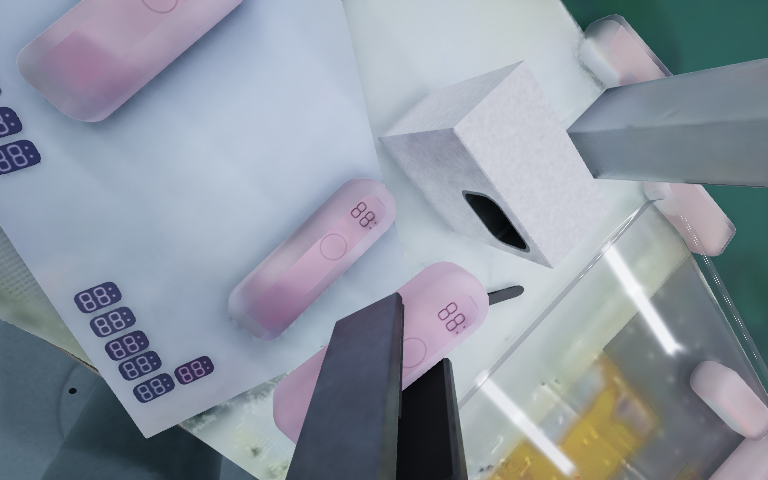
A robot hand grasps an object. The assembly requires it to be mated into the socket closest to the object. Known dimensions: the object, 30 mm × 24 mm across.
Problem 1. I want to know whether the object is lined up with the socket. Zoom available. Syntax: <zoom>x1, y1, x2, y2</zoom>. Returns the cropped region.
<zoom>250, 110, 620, 480</zoom>
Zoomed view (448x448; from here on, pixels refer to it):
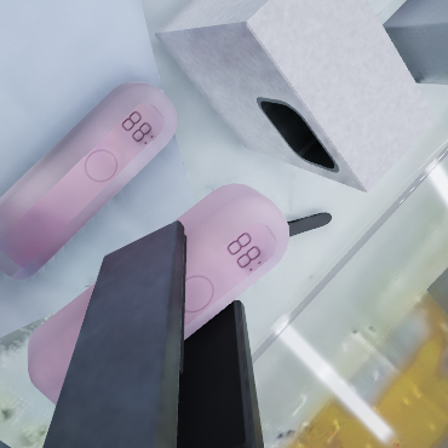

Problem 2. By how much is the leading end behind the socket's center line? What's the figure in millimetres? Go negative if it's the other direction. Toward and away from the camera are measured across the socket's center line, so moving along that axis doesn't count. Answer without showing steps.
2.2

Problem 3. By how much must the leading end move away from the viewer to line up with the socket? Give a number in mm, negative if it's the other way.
-2.2

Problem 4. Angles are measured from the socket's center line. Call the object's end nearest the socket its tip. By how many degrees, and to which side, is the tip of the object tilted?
7° to the right

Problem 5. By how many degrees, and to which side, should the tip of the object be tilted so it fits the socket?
7° to the left

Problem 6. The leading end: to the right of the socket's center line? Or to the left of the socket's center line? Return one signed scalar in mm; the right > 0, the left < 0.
11.2

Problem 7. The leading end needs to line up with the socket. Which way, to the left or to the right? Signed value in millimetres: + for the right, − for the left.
-11.2

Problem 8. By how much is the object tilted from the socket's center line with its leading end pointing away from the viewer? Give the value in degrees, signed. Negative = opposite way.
0

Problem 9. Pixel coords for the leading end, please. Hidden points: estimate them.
[272, 205]

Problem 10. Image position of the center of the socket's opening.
[296, 134]

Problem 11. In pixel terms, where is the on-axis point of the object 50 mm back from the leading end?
[158, 295]

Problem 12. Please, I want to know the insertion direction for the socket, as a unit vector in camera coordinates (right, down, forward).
[0.71, -0.69, 0.10]

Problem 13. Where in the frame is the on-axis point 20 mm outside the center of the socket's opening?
[256, 174]

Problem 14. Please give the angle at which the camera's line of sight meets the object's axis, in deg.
79 degrees

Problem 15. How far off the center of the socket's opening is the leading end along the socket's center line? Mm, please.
23.7 mm

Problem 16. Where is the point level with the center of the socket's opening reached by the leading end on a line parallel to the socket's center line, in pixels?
[319, 157]
